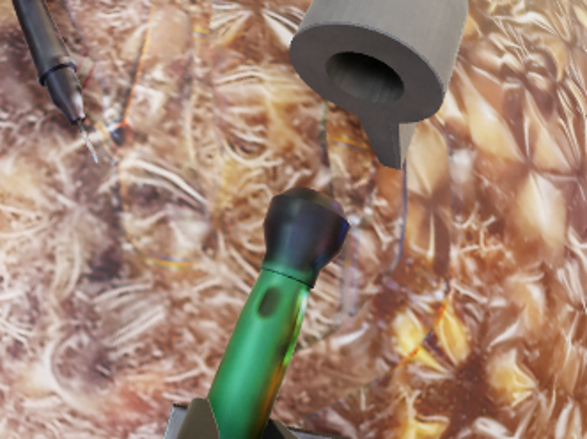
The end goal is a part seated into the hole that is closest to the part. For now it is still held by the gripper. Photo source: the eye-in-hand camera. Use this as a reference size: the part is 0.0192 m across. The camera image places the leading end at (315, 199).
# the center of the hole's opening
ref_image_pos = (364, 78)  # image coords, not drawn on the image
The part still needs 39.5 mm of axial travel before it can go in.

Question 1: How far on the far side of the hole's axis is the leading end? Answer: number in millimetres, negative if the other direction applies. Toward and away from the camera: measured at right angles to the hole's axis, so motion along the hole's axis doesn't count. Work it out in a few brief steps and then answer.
Leading end at (315, 199), hole at (364, 78)
Gap along the axis ≈ 39.5 mm
Pushed straight in, it lands at (368, 69)
Its miss has a component of 10.1 px toward the camera
Scale that way ≈ 2.01 px/mm
Offset = 10.1 / 2.01 = 5.0 mm
So: -5.0
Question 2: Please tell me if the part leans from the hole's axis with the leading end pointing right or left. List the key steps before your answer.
Leading end at (315, 199)
50 mm back along its center line: (239, 403)
If it were straight, that would be at (232, 399)
The difference has a component of 7.6 px right
At about 4.36 px/mm, that's 7.6 / 4.36 = 1.7 mm
Its rear end leans asin(1.7 / 50) = 2° that way, so its leading end points left
So: left
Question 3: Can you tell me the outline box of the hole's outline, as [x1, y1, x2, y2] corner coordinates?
[325, 51, 404, 103]
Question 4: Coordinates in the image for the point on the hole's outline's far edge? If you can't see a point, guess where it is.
(356, 97)
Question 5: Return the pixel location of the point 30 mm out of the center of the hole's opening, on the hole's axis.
(326, 171)
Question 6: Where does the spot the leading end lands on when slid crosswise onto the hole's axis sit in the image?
(312, 204)
